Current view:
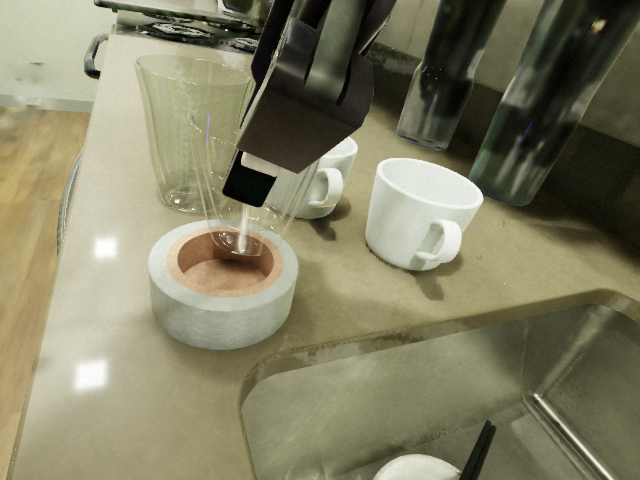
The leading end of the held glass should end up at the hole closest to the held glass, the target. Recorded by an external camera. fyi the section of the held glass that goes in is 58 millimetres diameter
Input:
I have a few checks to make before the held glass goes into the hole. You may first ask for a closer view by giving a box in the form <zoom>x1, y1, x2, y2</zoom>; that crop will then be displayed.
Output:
<zoom>80, 160, 330, 410</zoom>
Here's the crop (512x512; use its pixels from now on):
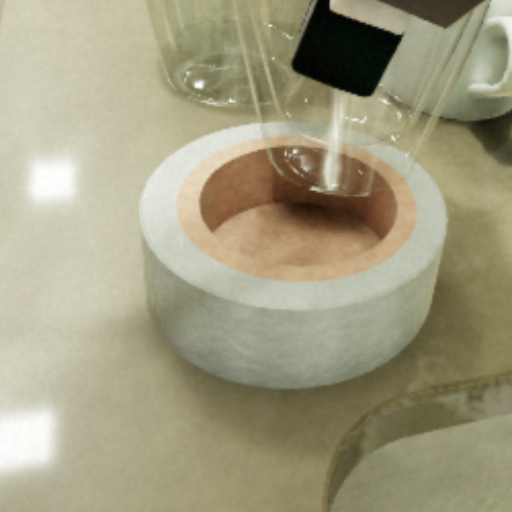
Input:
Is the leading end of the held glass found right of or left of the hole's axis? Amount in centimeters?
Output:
1.12 cm right
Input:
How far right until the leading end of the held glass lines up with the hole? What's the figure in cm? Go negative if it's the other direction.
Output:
-1.12
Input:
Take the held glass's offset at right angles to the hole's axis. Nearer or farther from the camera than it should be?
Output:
farther
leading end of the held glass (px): [342, 155]
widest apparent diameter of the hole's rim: 198 px
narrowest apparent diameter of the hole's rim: 120 px
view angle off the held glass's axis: 55.2°
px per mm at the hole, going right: 3.3
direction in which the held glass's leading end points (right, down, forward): [-0.19, 0.81, 0.55]
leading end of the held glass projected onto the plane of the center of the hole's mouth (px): [340, 175]
